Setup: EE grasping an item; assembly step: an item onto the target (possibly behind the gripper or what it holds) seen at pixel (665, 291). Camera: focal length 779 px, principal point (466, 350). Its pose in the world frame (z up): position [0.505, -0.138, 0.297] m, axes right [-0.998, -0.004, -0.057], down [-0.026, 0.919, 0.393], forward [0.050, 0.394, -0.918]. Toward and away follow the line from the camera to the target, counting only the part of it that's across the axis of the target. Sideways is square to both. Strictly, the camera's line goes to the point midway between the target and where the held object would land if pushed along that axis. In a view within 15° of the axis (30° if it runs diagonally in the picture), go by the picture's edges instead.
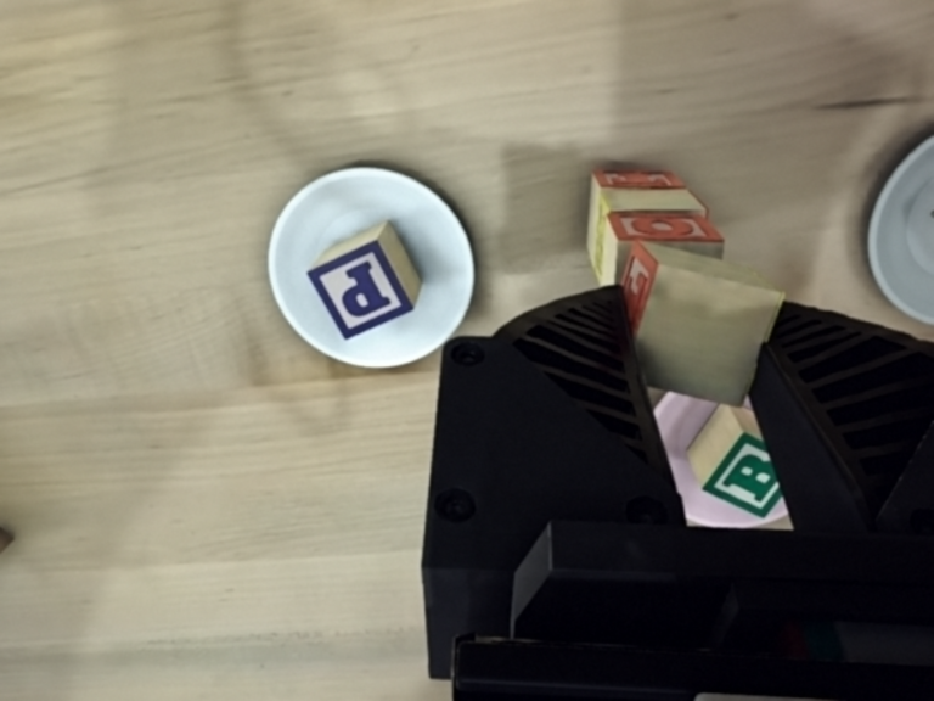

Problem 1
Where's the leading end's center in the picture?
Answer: (673, 305)
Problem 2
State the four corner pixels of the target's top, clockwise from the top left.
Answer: (616, 236), (726, 238), (711, 342), (608, 340)
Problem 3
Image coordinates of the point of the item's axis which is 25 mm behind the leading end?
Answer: (696, 332)
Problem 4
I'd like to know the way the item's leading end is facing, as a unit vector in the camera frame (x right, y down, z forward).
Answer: [0.04, -0.31, 0.95]
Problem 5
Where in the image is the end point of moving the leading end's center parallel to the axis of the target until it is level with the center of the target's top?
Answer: (665, 290)
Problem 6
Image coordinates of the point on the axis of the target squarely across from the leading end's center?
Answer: (673, 305)
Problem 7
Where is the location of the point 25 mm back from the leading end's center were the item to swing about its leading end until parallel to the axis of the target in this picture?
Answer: (693, 341)
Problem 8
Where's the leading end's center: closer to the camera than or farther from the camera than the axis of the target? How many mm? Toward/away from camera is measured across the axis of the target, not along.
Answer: 0.0 mm
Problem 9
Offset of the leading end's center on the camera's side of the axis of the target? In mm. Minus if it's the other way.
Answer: 0.0
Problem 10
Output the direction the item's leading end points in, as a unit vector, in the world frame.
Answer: [0.02, 0.08, -1.00]
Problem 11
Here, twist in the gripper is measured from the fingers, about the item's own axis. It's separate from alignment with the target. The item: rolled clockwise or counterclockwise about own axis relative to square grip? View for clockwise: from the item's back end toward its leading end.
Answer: clockwise
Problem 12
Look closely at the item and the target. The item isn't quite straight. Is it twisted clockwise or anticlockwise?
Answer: clockwise
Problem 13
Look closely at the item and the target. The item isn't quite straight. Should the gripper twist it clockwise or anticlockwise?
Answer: anticlockwise
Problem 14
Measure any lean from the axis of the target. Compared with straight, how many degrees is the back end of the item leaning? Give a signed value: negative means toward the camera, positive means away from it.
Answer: -4°
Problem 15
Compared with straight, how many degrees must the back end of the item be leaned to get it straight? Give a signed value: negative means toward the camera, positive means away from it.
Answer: +4°
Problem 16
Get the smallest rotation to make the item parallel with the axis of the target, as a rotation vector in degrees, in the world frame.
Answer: [-5, 1, 0]
